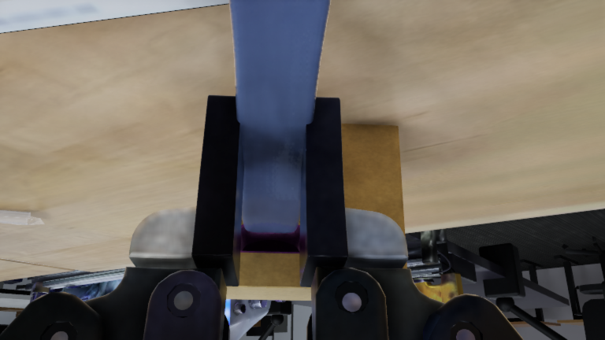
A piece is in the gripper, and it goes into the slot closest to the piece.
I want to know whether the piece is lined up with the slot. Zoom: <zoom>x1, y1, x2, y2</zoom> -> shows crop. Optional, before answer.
<zoom>210, 140, 350, 280</zoom>
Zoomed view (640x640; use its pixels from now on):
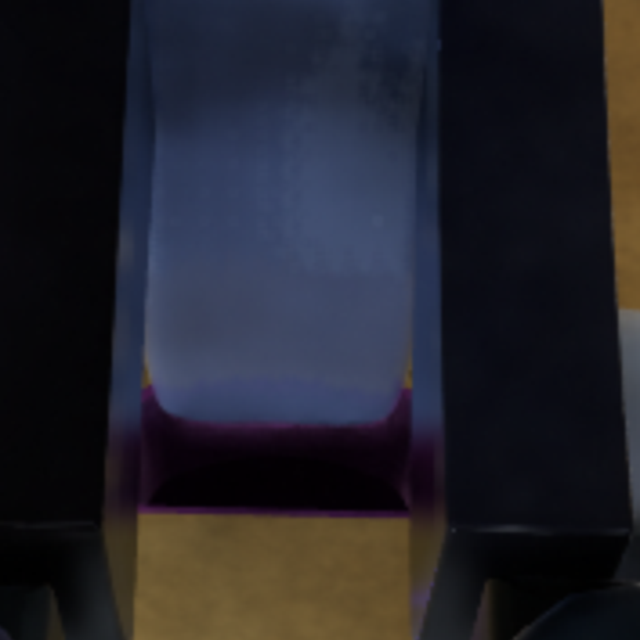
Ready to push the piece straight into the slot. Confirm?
No. Tilt the piece's rear end 7.2° toward the bottom of the picture, pivoting on its leading end. Then push it straight in.
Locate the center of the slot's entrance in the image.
[281, 437]
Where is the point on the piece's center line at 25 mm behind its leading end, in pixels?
[281, 273]
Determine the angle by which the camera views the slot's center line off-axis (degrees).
12.6
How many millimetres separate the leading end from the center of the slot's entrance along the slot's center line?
Hard to tell from nearly end-on: about 0 to 8 mm. A side view would help.
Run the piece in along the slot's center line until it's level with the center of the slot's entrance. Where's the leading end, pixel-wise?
[276, 417]
